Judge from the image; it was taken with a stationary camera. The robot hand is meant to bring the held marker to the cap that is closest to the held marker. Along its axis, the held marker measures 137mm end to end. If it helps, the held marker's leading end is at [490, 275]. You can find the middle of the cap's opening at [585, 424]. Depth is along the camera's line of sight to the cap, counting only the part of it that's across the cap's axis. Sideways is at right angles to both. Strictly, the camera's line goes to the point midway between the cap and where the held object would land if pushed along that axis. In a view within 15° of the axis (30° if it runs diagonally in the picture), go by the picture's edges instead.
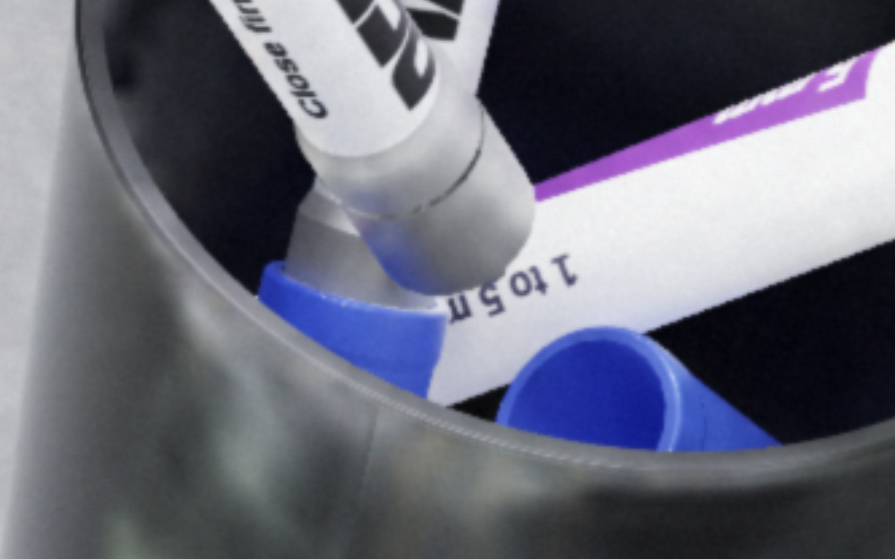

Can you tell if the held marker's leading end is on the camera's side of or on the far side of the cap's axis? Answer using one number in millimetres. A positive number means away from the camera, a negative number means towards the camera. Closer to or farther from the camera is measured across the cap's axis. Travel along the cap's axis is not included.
-1
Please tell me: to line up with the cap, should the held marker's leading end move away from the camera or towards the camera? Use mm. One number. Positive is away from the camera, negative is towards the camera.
1
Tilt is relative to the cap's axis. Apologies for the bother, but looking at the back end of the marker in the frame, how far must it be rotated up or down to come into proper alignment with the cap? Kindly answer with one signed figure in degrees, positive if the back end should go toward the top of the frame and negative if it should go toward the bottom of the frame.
-11.9°
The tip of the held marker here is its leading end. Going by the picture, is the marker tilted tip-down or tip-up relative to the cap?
tip-down
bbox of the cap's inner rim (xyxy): [506, 340, 665, 509]
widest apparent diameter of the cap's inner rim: 180 px
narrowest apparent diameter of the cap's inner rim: 148 px
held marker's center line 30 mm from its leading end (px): [350, 65]
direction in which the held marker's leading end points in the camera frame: [0.31, 0.48, 0.82]
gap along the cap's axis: 23 mm
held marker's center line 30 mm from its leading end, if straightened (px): [294, 130]
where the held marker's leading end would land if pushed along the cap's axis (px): [631, 379]
